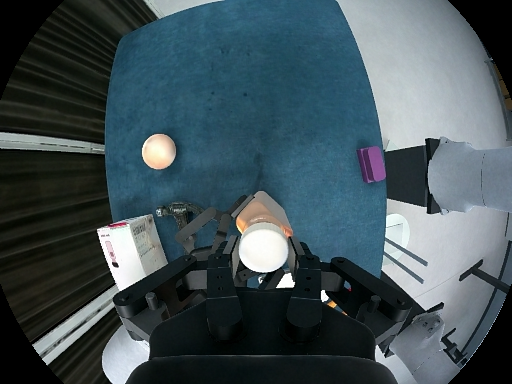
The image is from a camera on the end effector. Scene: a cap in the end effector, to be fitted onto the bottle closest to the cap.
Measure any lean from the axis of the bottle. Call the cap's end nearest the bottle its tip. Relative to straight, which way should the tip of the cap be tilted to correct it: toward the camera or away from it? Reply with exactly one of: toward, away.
away

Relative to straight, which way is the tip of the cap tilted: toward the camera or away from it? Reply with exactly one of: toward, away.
toward

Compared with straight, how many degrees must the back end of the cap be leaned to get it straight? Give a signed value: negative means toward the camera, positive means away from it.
-7.8°
